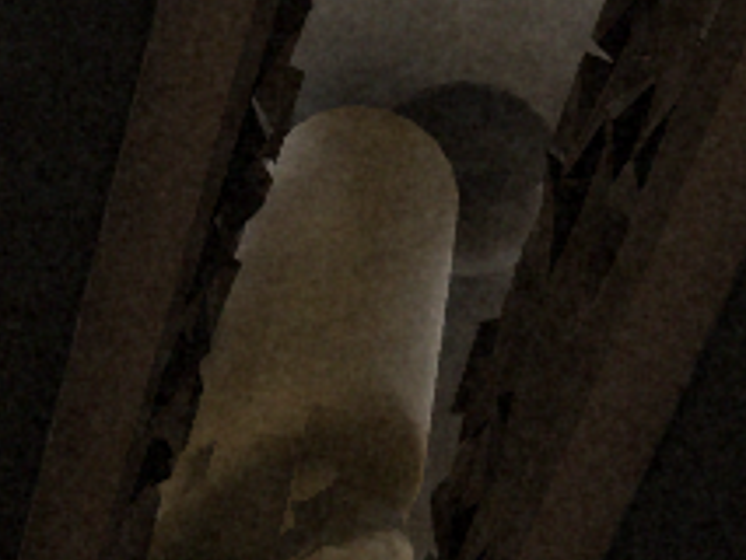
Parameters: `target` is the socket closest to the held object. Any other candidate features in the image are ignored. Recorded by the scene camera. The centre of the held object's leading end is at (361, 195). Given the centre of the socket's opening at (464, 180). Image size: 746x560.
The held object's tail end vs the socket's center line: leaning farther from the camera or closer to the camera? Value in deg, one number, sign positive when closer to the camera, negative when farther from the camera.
1
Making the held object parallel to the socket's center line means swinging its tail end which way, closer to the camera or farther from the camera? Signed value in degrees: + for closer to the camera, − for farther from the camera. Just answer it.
-1
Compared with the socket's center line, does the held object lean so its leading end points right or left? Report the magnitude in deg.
0 degrees
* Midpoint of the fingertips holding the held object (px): (282, 554)
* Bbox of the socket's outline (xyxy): [363, 82, 566, 274]
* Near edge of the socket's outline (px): (485, 83)
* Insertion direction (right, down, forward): [-0.01, -0.41, 0.91]
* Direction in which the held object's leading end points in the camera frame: [-0.02, -0.39, 0.92]
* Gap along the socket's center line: 2.5 mm
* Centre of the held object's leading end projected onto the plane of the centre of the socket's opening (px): (365, 179)
